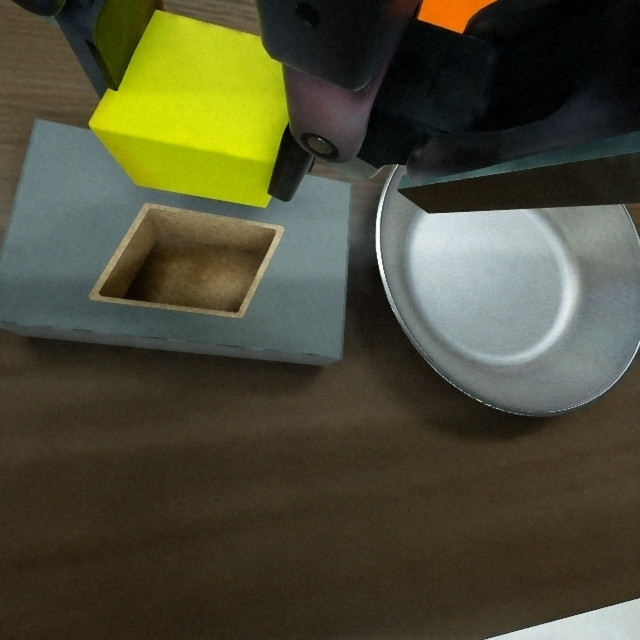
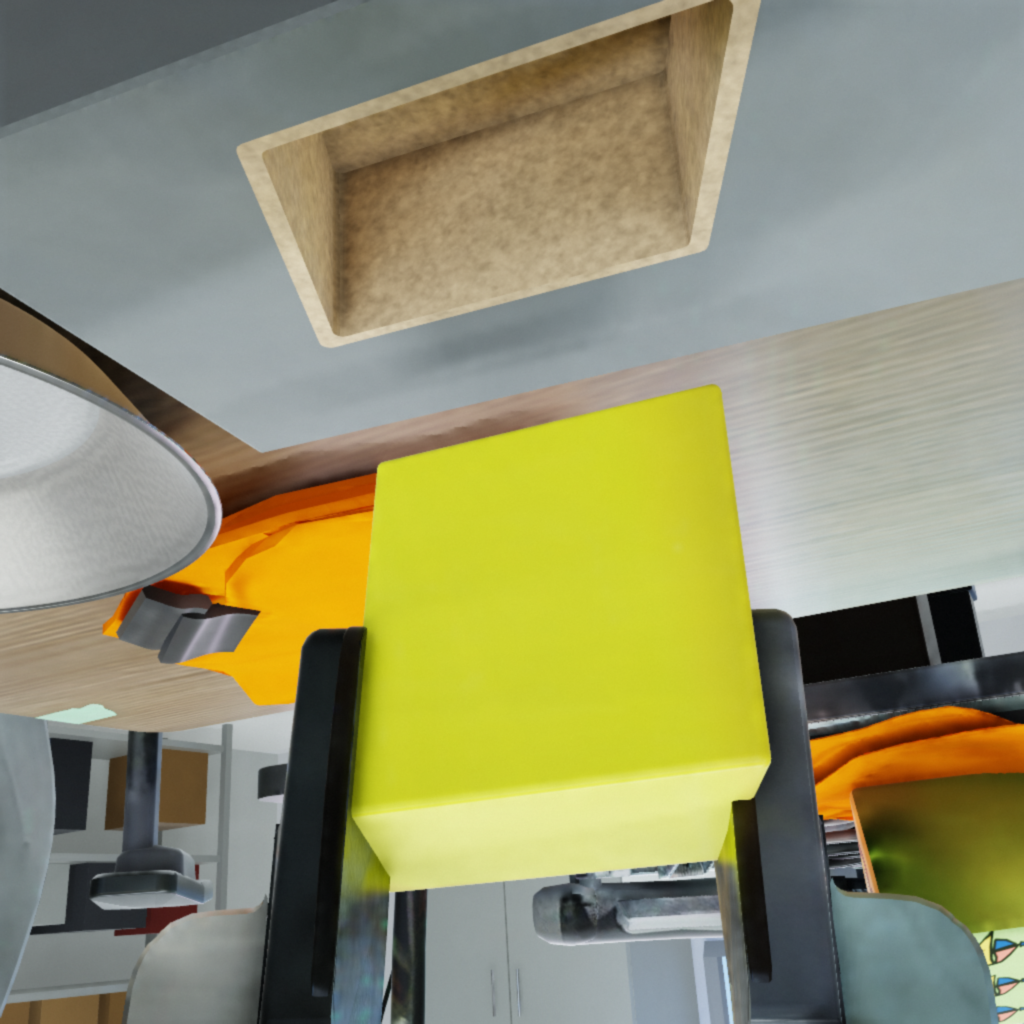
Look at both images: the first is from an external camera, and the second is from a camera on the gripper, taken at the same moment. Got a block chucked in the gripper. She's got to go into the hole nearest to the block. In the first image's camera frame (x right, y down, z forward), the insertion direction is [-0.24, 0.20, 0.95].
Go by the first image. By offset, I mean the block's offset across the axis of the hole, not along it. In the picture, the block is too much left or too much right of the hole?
Too much right

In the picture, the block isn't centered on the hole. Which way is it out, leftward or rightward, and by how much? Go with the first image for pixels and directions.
Rightward, 10 mm
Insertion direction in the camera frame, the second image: [-0.06, -0.93, 0.35]
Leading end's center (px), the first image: (223,157)

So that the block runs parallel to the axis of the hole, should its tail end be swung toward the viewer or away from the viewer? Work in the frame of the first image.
Away

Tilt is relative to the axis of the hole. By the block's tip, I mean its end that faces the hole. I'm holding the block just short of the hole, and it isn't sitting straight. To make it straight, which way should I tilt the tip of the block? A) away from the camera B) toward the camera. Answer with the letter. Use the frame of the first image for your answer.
B

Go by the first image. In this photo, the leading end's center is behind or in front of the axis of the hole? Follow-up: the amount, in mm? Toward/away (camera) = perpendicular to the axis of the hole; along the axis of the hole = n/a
26 mm behind

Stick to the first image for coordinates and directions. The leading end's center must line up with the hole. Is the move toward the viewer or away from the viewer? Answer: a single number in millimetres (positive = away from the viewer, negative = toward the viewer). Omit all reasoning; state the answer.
-26
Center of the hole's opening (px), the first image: (193,260)
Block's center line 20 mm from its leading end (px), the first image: (220,129)

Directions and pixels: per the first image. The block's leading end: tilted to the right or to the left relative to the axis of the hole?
Right

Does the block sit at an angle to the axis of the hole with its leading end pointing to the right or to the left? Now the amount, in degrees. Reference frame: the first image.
3° right
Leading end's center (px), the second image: (541,496)
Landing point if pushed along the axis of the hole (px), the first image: (222,191)
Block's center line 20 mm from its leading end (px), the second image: (543,650)
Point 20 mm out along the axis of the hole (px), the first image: (190,237)
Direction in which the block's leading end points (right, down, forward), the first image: [-0.20, -0.03, 0.98]
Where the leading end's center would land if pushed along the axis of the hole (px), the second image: (529,339)
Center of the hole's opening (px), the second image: (492,203)
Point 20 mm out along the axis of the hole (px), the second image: (504,380)
